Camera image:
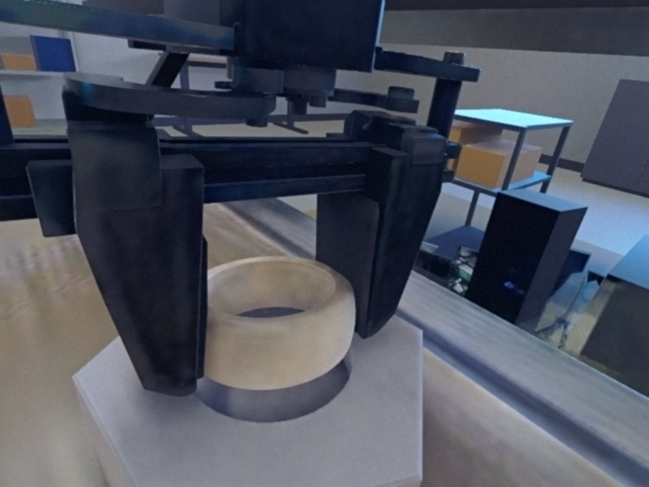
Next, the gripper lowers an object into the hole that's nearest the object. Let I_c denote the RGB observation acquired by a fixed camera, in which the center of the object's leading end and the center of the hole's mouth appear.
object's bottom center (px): (271, 337)
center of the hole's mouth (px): (271, 349)
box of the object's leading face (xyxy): [188, 300, 350, 393]
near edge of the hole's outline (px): (268, 422)
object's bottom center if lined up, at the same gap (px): (271, 337)
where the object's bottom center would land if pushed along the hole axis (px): (271, 349)
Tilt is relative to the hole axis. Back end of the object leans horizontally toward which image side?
Left
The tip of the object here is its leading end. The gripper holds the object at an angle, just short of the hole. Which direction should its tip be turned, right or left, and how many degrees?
Left, 4 degrees
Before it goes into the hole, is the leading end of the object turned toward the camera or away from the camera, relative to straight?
toward
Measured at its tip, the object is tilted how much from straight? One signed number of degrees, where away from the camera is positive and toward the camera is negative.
-8°
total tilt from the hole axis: 9 degrees
